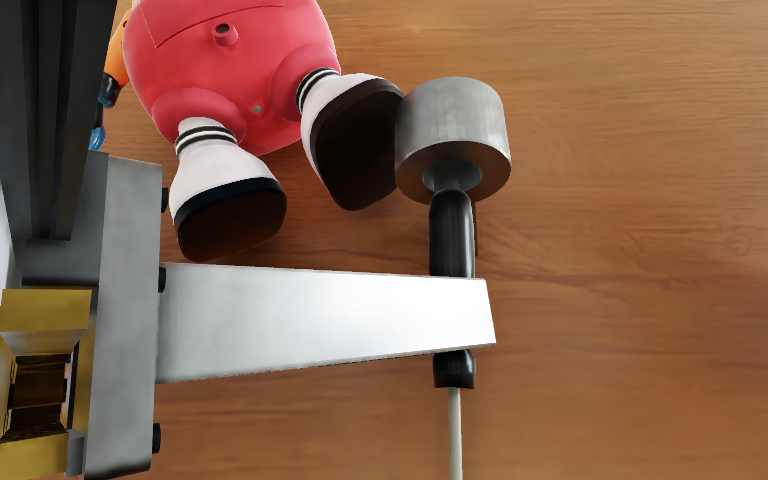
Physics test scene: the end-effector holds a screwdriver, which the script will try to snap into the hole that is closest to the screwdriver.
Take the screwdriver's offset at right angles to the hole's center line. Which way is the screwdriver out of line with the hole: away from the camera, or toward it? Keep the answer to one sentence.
It is out of line away from the camera.
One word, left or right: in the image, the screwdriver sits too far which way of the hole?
left
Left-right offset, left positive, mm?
1.2 mm
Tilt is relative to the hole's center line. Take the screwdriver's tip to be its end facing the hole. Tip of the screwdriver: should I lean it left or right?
Left.
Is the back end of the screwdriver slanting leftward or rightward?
It slants leftward.
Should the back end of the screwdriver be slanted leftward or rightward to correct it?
It should be slanted rightward.
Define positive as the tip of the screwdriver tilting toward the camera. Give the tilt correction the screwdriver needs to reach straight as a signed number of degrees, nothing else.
-2
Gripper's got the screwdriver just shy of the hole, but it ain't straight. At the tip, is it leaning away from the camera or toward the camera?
Toward
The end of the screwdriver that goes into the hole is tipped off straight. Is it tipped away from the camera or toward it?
toward
